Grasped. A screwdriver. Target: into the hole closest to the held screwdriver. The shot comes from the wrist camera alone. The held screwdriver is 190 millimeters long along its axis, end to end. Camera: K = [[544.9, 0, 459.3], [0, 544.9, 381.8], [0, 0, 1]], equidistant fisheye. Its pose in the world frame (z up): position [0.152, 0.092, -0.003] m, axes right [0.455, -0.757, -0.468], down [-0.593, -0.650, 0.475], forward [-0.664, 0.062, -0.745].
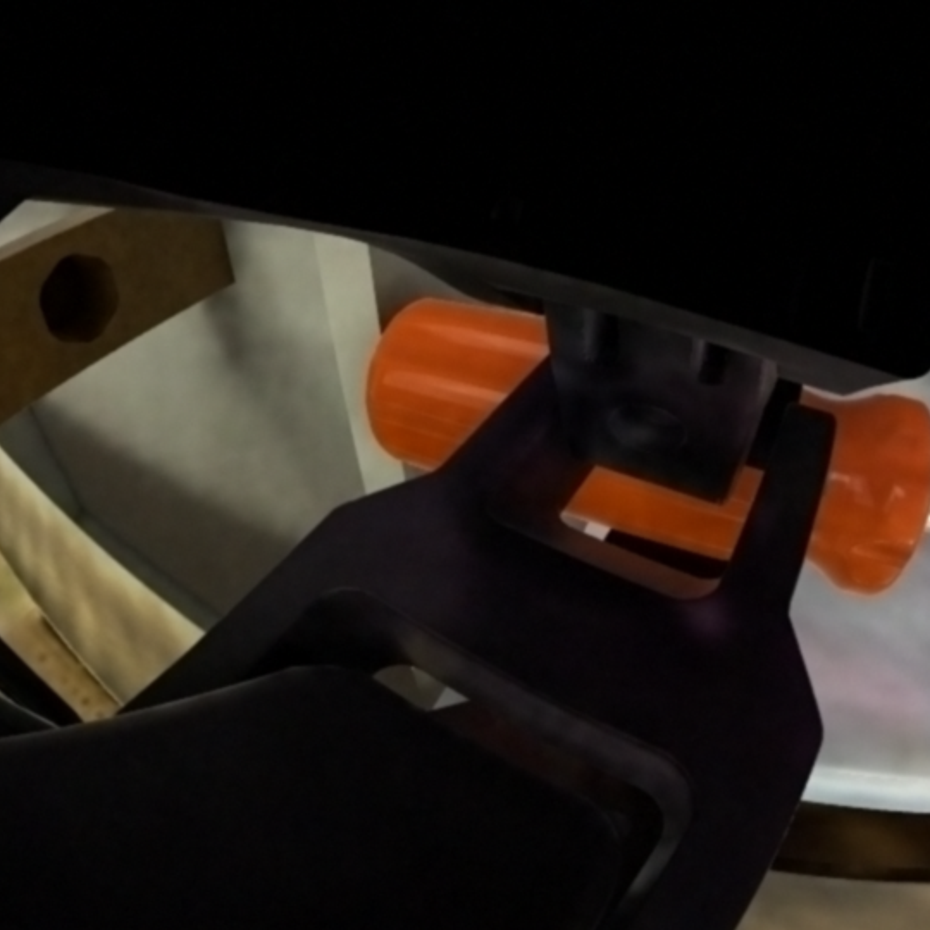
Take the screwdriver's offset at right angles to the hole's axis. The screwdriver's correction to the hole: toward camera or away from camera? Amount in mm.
Away from camera, 1.6 mm.
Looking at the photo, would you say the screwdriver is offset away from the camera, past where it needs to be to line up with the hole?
No
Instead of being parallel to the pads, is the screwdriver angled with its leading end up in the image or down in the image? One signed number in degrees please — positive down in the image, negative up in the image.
-1
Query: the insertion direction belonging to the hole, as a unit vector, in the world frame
[-0.57, 0.82, 0.00]
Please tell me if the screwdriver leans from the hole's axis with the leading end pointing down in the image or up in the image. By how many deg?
up, 1 degree
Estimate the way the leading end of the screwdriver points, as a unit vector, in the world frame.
[-0.56, 0.82, -0.03]
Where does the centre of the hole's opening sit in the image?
[80, 298]
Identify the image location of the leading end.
[405, 375]
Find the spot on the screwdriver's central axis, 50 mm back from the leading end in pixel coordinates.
[685, 446]
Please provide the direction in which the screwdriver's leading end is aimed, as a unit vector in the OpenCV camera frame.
[-0.87, -0.22, 0.45]
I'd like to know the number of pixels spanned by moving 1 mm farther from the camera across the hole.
2.3
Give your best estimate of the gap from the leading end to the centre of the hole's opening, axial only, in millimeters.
144.0 mm
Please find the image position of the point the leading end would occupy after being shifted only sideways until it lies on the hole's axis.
[409, 375]
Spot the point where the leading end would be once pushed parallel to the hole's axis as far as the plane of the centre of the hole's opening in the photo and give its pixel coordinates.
[76, 298]
